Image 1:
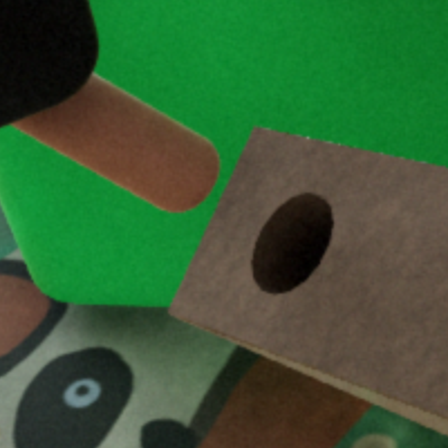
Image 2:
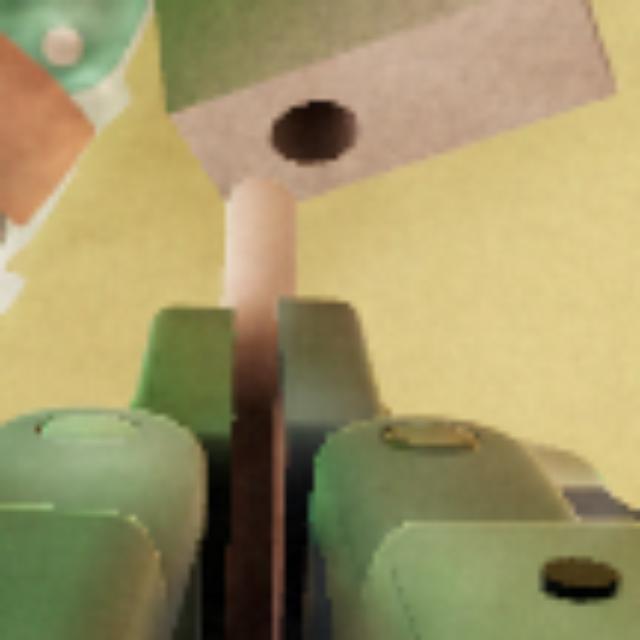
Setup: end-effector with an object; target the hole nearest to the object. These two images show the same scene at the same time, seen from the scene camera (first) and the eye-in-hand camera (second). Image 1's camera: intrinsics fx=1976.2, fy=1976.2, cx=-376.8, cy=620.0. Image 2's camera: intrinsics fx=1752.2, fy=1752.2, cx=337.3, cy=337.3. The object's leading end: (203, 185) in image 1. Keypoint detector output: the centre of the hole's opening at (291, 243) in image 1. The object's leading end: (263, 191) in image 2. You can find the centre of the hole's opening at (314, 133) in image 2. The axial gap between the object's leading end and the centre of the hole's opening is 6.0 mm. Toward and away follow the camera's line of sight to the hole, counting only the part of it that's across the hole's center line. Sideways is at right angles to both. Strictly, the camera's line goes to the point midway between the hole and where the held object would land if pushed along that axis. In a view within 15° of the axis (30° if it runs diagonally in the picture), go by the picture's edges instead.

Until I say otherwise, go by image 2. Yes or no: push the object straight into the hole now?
No. Swing the object's back end 7 deg to the right and 2 deg further from the camera, pivoting on its leading end. Shift the object 5.1 mm to the right. Then guide it straight in.
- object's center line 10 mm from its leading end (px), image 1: (99, 126)
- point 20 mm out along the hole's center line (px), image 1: (85, 146)
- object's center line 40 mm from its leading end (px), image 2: (249, 610)
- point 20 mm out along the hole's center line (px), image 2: (345, 316)
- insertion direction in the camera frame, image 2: [-0.13, -0.80, 0.59]
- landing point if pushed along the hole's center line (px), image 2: (256, 140)
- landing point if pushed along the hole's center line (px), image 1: (261, 212)

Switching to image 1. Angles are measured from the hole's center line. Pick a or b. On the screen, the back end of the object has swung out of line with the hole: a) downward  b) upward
b

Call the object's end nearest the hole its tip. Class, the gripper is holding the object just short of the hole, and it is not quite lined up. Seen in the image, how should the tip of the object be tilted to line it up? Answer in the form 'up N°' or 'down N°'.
up 4°
